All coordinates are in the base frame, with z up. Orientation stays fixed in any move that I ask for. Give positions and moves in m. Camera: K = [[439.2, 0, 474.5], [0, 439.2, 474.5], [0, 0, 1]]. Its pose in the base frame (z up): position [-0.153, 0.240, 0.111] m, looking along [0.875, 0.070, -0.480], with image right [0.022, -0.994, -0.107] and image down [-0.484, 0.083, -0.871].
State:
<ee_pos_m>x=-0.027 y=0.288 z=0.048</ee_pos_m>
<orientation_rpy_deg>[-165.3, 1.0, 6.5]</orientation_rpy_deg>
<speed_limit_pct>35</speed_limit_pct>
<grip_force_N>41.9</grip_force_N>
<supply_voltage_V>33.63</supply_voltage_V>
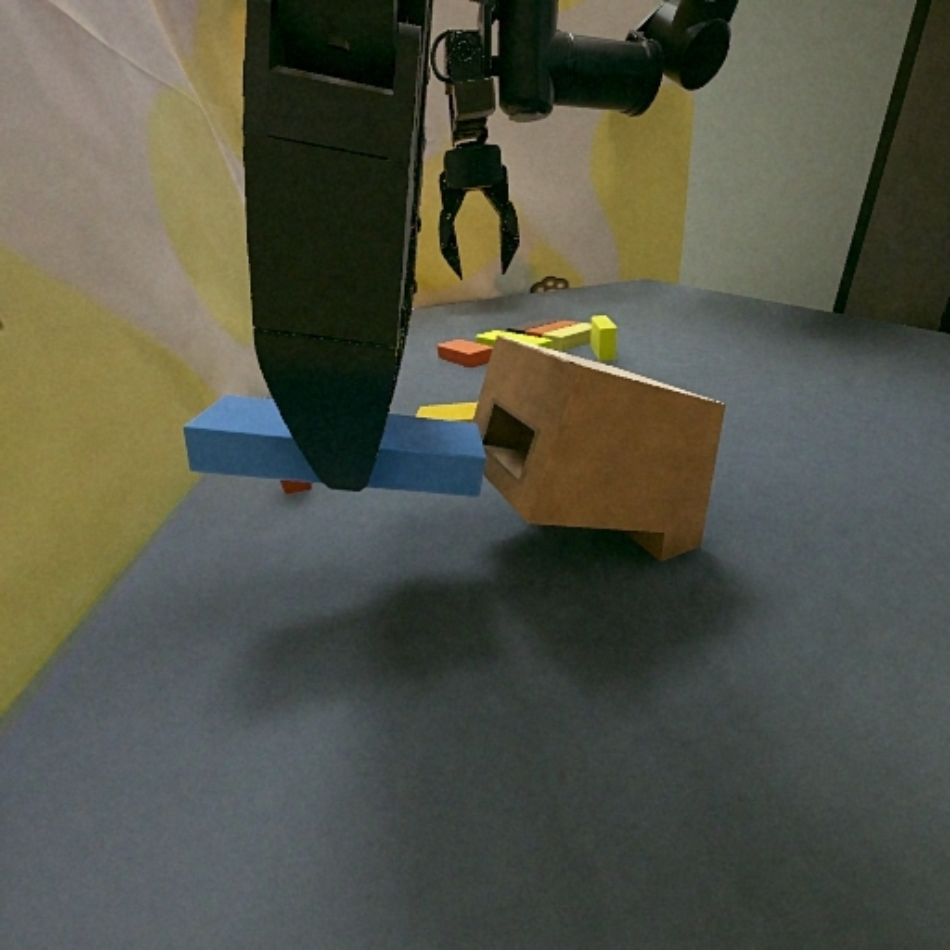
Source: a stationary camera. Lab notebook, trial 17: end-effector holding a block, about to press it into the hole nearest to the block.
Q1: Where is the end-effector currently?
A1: x=-0.027 y=0.288 z=0.048
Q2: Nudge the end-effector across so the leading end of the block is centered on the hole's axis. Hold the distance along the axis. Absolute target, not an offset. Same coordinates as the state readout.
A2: x=-0.028 y=0.284 z=0.056
